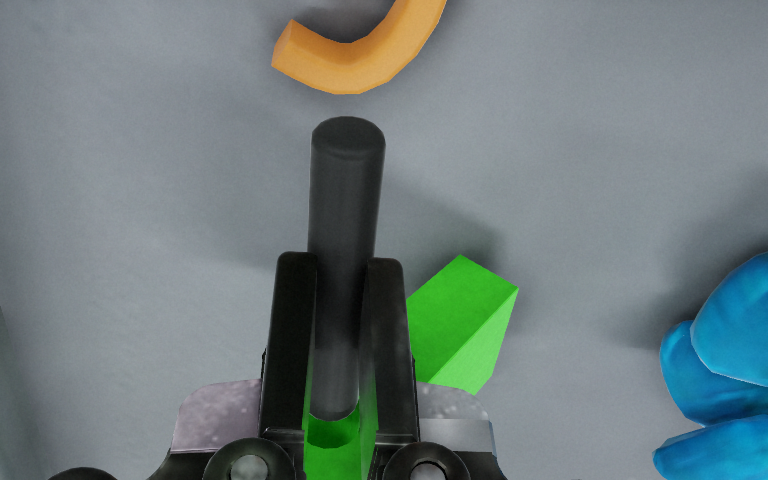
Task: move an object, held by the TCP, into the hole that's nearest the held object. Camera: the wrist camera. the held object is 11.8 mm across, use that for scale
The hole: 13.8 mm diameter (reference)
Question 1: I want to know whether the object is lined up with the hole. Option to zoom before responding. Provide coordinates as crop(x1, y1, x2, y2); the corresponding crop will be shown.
crop(210, 200, 460, 450)
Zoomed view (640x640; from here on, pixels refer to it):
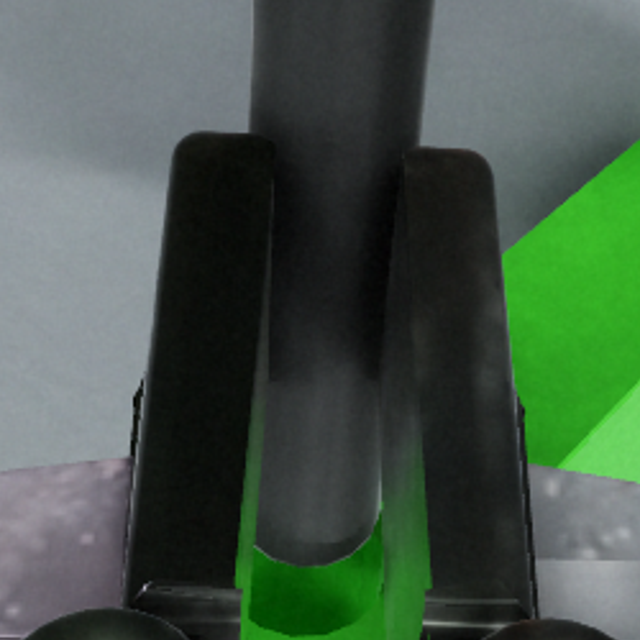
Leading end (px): [307, 518]
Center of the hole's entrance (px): [302, 564]
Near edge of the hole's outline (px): [295, 637]
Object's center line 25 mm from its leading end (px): [321, 311]
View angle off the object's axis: 38°
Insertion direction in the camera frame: [-0.11, 0.76, 0.65]
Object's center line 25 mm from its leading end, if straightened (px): [326, 314]
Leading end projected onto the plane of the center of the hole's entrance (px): [304, 542]
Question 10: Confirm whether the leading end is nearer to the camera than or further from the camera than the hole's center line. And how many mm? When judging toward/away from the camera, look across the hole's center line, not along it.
2.2 mm further
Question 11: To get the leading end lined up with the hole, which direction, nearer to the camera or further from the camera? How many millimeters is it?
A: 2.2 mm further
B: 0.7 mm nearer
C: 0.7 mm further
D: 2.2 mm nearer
D
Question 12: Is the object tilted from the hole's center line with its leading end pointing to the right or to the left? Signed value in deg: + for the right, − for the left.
+1
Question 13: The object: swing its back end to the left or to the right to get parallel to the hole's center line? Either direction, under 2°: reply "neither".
neither
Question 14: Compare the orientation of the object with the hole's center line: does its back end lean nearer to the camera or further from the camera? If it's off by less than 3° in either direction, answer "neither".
neither
